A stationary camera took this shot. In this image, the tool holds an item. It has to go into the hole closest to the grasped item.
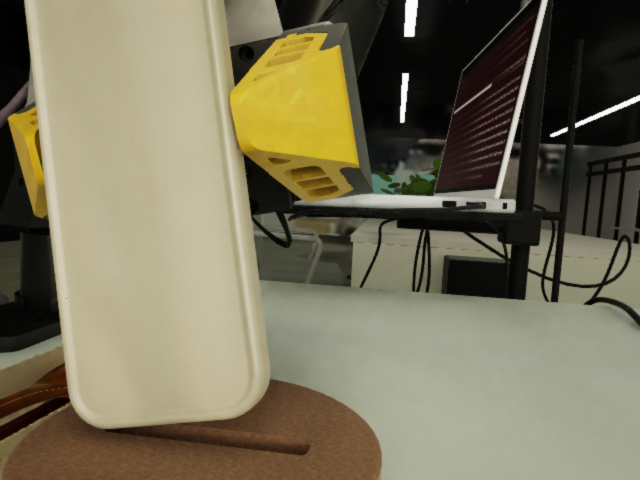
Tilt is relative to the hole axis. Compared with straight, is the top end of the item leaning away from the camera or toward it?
Away
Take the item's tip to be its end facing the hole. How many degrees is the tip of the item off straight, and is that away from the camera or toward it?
9°, toward the camera
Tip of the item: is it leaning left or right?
Right.
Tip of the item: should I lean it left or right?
Left.
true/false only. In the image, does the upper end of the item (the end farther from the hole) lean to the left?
true
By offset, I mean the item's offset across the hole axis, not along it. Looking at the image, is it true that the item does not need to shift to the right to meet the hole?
No
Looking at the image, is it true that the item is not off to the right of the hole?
Yes
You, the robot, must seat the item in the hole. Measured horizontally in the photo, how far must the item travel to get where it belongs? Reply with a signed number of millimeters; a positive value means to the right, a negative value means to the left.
+9.5 mm
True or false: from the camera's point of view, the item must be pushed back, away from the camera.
True
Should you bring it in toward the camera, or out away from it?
Out away from it
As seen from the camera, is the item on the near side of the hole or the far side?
near
